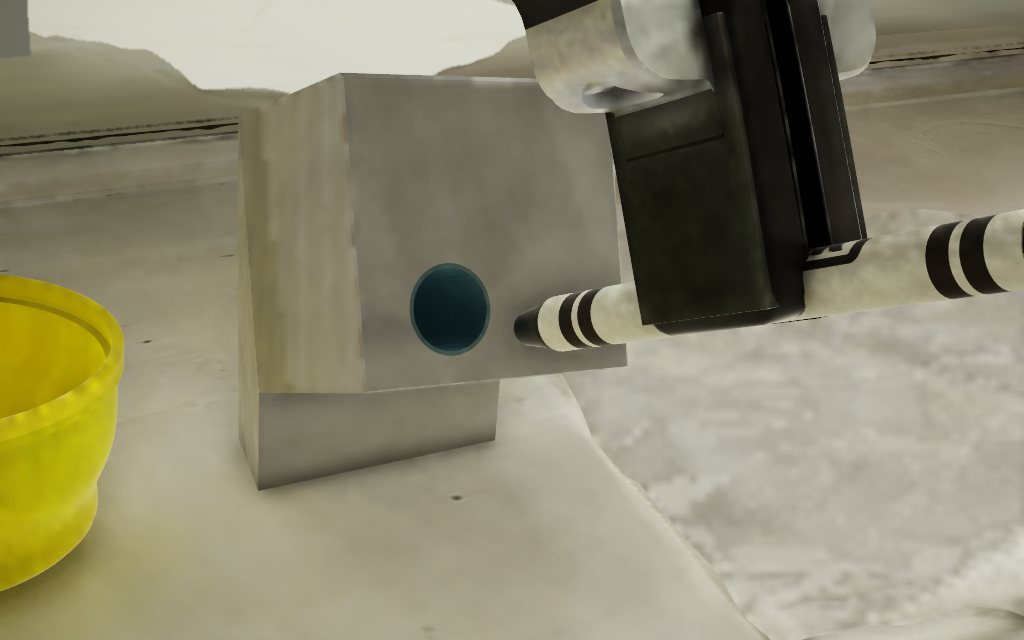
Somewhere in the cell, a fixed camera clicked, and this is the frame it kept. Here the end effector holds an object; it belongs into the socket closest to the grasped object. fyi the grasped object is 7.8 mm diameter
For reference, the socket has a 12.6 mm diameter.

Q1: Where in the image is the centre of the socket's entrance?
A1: (450, 309)
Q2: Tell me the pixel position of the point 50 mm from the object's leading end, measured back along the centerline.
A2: (773, 289)
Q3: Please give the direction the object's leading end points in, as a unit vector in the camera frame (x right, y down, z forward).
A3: [-0.58, 0.10, 0.81]
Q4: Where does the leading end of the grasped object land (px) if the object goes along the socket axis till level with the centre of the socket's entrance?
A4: (486, 331)
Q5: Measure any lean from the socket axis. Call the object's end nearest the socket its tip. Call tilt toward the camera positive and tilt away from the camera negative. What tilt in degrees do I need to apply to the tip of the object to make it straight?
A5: -4°
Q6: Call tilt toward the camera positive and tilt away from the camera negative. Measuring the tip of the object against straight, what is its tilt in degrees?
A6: +4°
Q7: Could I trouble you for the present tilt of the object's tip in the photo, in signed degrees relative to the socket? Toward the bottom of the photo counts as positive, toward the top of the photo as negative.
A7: +3°
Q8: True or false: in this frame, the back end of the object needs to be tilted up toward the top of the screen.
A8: False
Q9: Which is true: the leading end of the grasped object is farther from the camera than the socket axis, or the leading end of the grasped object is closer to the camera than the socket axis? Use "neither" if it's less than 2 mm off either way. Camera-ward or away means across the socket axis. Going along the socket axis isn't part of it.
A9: farther
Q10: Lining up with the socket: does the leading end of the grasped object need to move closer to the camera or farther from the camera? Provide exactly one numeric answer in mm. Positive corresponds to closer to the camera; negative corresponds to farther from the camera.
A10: 5.9
